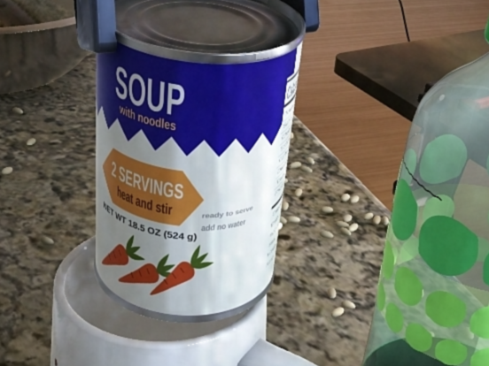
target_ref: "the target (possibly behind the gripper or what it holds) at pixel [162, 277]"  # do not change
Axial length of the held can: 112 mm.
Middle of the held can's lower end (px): (185, 266)
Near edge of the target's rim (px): (159, 340)
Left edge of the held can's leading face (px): (94, 263)
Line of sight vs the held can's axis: 54°
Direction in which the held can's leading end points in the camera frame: [-0.13, 0.85, 0.51]
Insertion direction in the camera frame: [-0.12, 0.86, 0.50]
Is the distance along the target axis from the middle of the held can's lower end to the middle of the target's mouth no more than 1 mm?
No
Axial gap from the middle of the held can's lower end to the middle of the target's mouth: 6.3 mm
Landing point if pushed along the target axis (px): (185, 278)
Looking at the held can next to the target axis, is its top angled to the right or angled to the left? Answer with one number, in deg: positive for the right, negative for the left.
+1
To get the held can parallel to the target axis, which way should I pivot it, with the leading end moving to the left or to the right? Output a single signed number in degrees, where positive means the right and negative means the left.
+1
